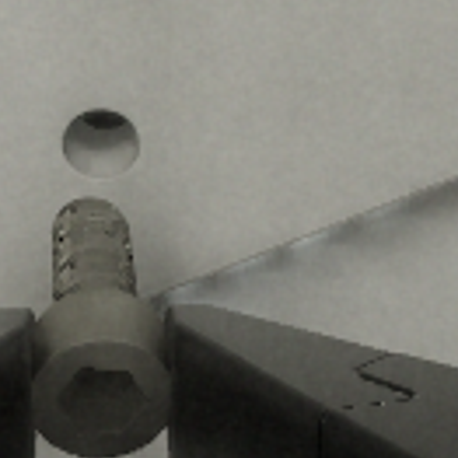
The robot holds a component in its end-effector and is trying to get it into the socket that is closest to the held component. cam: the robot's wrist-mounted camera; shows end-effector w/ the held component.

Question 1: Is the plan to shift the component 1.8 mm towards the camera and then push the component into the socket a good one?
No. Swing the component's back end 4.4° left, pivoting on its leading end. Then make that move, and guide it straight in.
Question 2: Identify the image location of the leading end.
[90, 230]
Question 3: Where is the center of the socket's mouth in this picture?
[101, 145]
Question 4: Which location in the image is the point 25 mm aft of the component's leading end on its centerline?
[100, 377]
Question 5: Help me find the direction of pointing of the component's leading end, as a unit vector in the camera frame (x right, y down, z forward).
[-0.08, -0.41, 0.91]
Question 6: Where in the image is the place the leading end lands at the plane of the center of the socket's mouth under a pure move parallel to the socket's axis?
[96, 159]
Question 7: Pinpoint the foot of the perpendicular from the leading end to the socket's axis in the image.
[95, 216]
